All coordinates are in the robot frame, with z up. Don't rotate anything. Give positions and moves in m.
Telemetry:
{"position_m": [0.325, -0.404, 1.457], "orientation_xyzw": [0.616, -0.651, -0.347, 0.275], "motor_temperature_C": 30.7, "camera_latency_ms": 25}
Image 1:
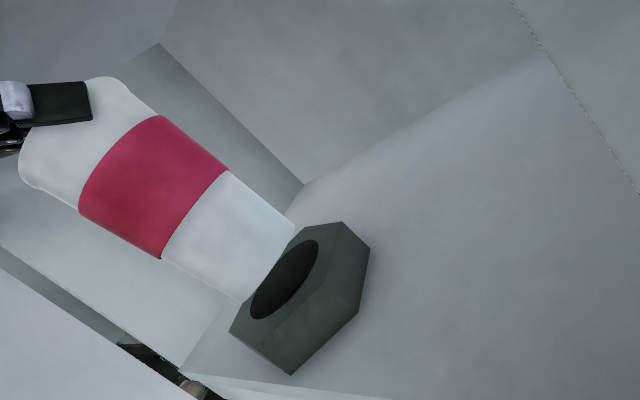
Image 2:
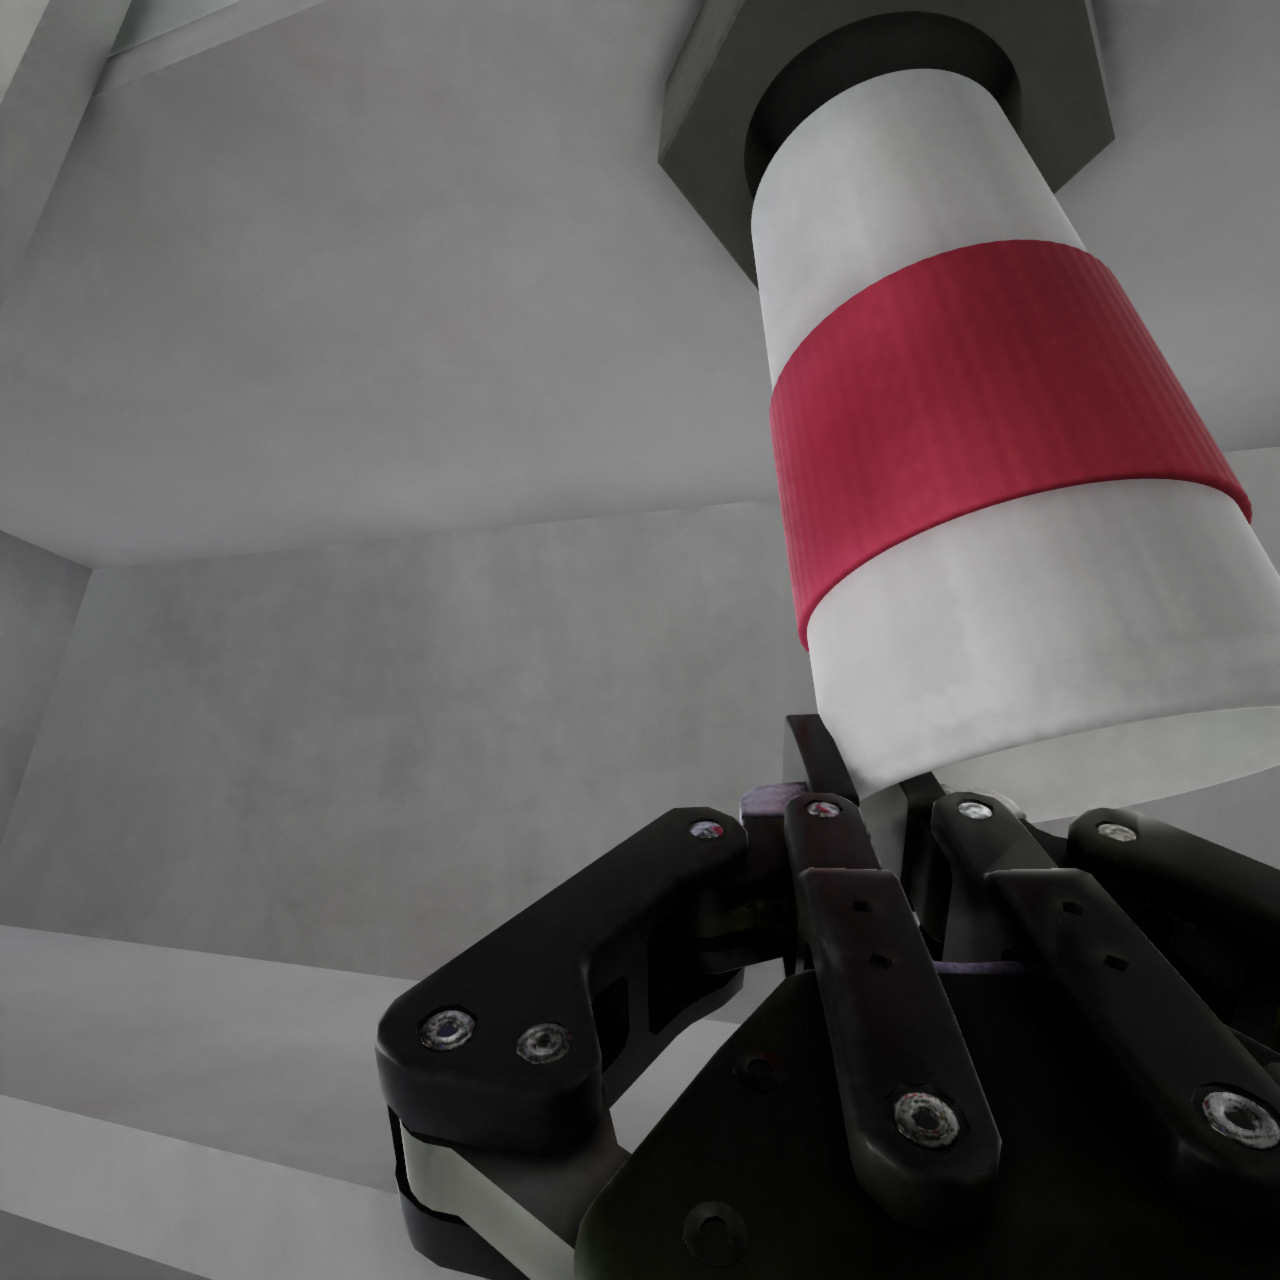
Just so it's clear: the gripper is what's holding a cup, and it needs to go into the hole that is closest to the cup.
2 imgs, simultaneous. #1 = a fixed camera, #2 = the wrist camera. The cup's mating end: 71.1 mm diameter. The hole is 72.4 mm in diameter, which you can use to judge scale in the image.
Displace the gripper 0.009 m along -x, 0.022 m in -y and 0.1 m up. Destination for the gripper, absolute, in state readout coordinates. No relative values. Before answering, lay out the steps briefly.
Now at [0.325, -0.404, 1.457]
Move by [-0.009, -0.022, 0.100]
x: 0.325 - 0.009 = 0.316
y: -0.404 - 0.022 = -0.426
z: 1.457 + 0.100 = 1.557
Answer: [0.316, -0.426, 1.557]
